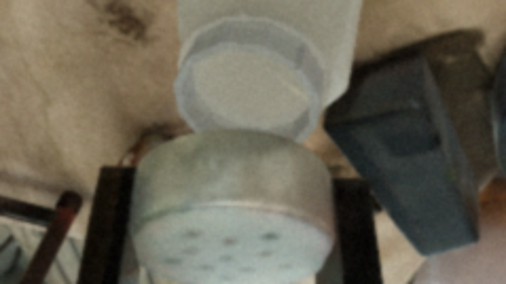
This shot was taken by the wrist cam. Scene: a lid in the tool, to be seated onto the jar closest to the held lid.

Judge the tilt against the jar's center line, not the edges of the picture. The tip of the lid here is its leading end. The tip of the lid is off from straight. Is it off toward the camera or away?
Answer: toward
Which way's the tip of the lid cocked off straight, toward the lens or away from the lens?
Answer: Toward
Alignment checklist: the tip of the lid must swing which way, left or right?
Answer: right
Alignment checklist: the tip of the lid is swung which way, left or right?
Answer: left
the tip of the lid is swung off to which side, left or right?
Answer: left
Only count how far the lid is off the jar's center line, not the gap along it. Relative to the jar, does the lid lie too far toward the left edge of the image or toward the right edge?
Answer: It lies too far toward the right edge.
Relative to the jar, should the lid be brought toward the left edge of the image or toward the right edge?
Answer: It should be brought toward the left edge.
